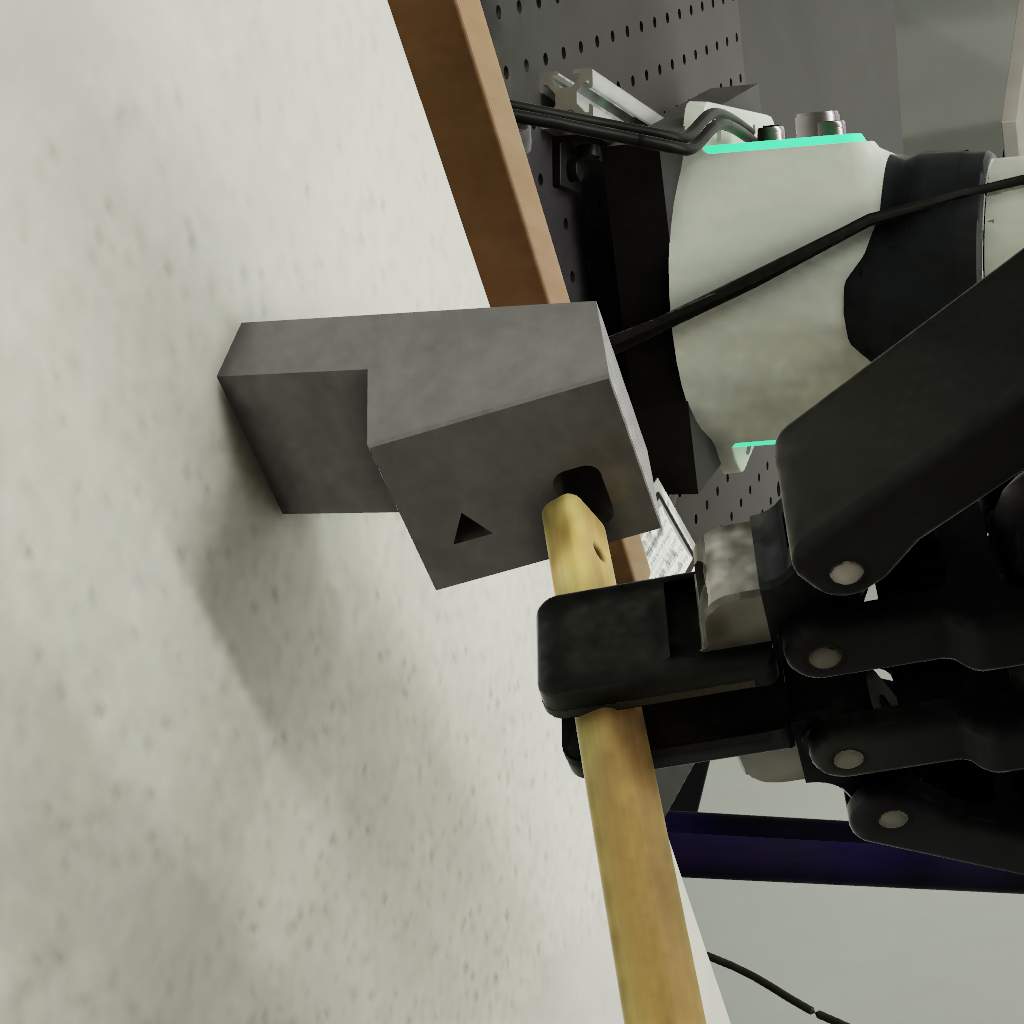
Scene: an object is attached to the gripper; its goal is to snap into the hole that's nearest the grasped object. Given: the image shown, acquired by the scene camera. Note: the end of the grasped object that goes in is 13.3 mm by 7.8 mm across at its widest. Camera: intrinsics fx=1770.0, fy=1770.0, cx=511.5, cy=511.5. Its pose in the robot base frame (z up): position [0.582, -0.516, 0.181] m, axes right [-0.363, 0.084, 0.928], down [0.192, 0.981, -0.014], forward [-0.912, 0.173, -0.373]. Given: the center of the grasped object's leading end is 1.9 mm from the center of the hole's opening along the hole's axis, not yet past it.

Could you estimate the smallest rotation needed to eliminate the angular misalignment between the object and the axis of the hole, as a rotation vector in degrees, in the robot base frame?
[0, 2, -3]
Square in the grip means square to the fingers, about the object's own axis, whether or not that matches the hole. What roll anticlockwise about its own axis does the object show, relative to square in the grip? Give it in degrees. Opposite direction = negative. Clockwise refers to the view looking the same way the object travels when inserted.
18.6
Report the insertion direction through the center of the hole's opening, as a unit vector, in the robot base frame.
[-0.80, -0.50, -0.33]
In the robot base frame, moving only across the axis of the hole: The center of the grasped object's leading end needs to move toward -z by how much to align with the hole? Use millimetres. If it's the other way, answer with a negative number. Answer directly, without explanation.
-2.6
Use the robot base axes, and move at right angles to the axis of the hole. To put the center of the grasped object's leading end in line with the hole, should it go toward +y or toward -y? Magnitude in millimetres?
-y, 1.6 mm
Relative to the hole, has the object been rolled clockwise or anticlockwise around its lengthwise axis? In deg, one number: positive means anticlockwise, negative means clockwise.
15.9
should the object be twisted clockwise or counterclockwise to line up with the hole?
clockwise
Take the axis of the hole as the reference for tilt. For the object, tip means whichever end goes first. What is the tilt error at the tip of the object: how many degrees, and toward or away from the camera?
3.0° toward the camera
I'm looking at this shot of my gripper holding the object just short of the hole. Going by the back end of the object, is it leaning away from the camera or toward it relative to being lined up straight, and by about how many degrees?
Away from the camera, 3.0°
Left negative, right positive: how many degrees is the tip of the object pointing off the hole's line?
-1.9°
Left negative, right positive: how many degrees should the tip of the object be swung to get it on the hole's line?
1.9°
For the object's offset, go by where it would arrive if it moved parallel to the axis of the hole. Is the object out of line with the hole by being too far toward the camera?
No
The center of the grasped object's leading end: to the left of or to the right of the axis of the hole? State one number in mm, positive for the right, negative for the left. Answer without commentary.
-2.5
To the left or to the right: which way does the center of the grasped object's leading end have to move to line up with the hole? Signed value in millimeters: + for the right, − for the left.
2.5
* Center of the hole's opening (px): (583, 498)
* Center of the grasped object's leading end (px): (572, 513)
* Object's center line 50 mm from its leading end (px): (609, 720)
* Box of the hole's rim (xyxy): [553, 465, 613, 529]
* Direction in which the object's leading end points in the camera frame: [-0.10, -0.67, 0.74]
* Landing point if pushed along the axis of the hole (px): (571, 507)
